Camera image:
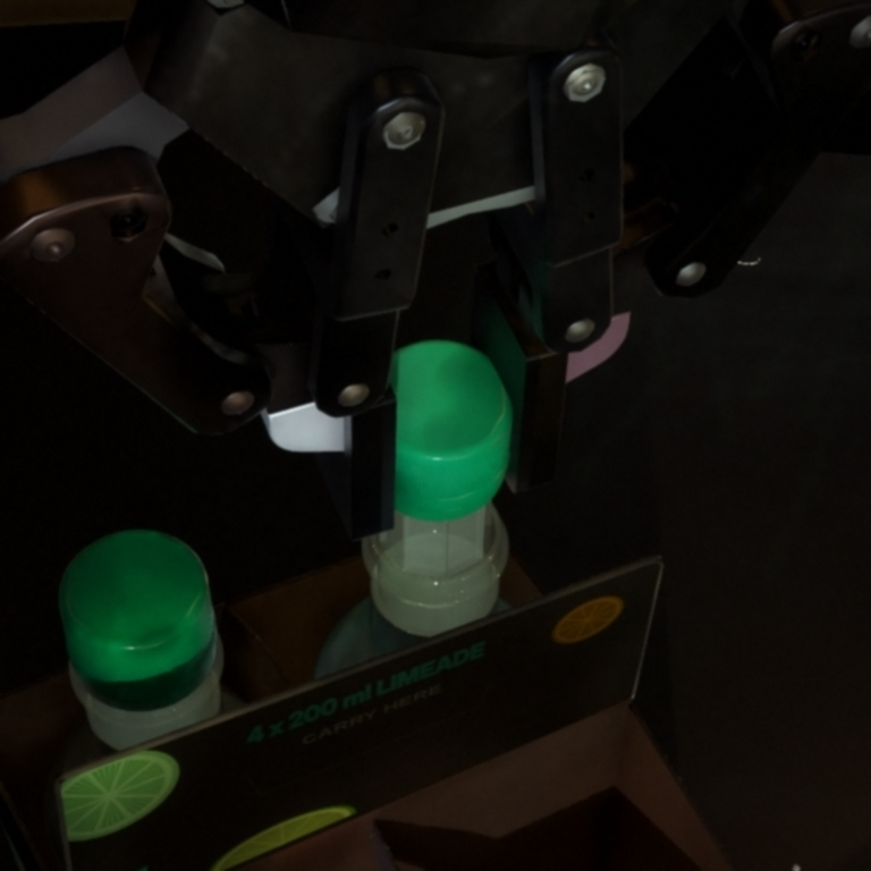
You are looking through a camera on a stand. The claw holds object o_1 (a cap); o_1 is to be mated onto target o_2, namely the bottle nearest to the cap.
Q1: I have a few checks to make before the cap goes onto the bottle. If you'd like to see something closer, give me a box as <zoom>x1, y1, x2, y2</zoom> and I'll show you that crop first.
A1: <zoom>340, 360, 560, 580</zoom>
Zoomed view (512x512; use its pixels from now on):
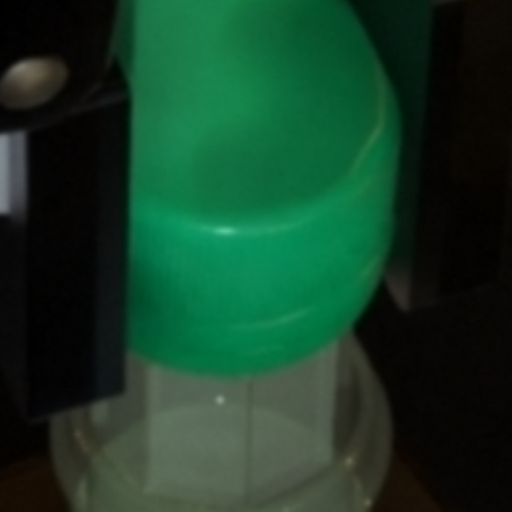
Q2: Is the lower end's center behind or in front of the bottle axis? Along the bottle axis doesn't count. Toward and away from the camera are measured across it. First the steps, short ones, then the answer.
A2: Lower end at (221, 236), bottle at (223, 277)
Gap along the axis ≈ 4.0 mm
Pushed straight on, it lands at (221, 269)
Its miss has a component of 7.6 px away from the viewer
Scale that way ≈ 10.57 px/mm
Offset = 7.6 / 10.57 = 0.7 mm
So: behind
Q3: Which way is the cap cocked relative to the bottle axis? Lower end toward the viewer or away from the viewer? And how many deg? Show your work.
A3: If it were straight, the cap would be seen about 38° from end-on
It's seen about 33° from end-on
Its top leans 38 - 33 = 5° toward the viewer, so its lower end points away from the viewer
So: 5 deg away
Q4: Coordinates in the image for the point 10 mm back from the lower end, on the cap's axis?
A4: (226, 162)
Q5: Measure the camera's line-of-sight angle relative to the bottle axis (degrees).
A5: 38
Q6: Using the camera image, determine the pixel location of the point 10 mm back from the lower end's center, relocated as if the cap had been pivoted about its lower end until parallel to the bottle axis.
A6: (222, 151)
